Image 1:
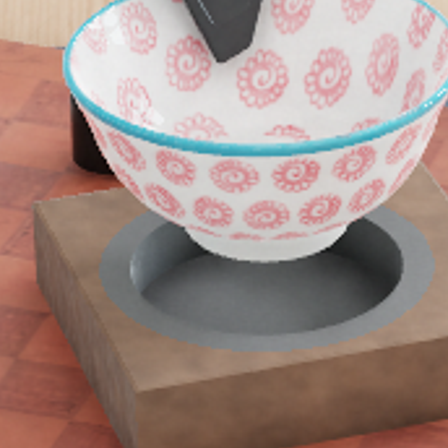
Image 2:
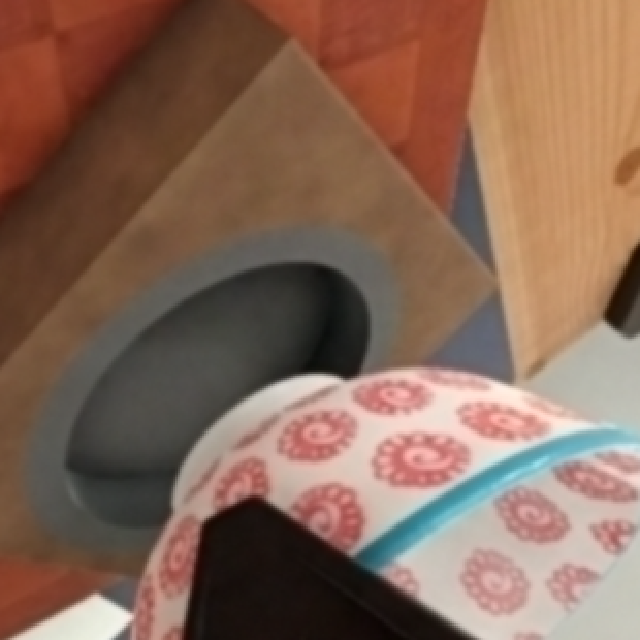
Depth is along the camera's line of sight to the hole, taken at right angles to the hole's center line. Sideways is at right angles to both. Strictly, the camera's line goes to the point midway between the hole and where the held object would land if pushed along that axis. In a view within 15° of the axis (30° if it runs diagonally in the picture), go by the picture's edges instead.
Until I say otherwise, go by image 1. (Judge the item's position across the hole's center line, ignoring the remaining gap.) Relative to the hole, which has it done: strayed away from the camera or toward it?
toward
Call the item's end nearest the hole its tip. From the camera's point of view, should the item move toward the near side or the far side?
Toward the far side.
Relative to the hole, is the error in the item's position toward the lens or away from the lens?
Toward the lens
